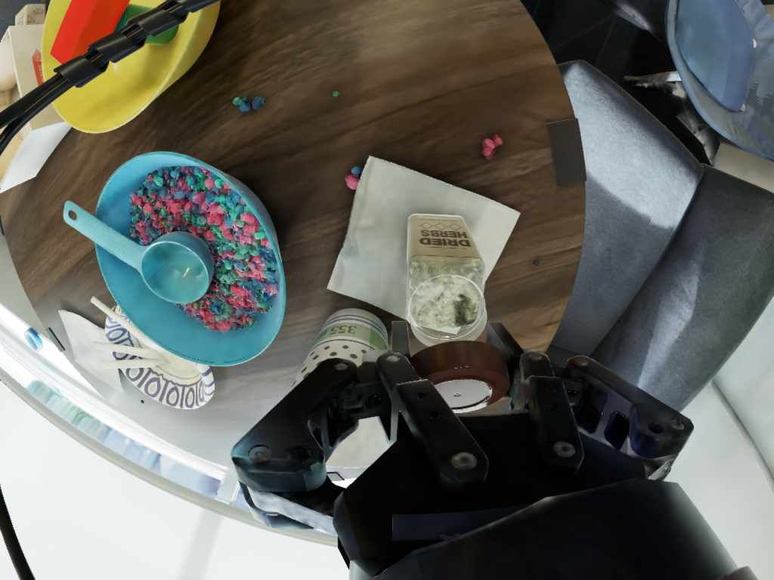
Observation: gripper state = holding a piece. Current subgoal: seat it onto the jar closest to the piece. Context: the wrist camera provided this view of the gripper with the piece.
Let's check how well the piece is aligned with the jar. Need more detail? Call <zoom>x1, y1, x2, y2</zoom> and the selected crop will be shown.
<zoom>350, 240, 540, 430</zoom>
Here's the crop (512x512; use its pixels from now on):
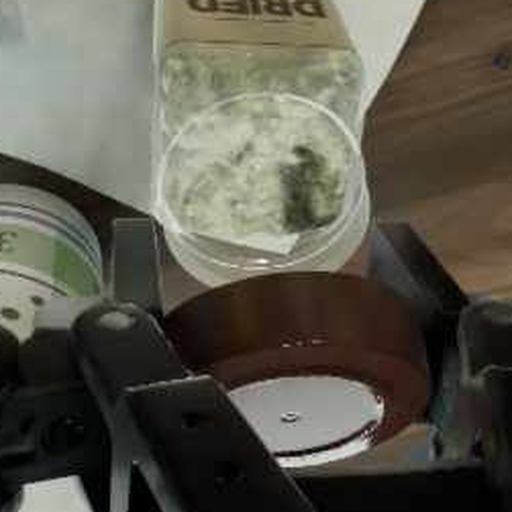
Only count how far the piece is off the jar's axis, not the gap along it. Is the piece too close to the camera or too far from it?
Too far
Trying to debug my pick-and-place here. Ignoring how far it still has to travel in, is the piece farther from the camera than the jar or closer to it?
Farther
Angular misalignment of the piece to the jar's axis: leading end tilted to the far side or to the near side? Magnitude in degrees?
15 degrees to the near side
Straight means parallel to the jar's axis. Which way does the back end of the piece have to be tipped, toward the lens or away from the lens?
Toward the lens
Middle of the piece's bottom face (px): (284, 348)
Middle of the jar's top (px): (267, 218)
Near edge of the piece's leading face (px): (271, 271)
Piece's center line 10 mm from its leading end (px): (289, 403)
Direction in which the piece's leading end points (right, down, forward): [0.02, -0.72, 0.69]
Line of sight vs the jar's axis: 37 degrees
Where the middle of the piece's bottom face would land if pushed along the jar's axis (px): (269, 248)
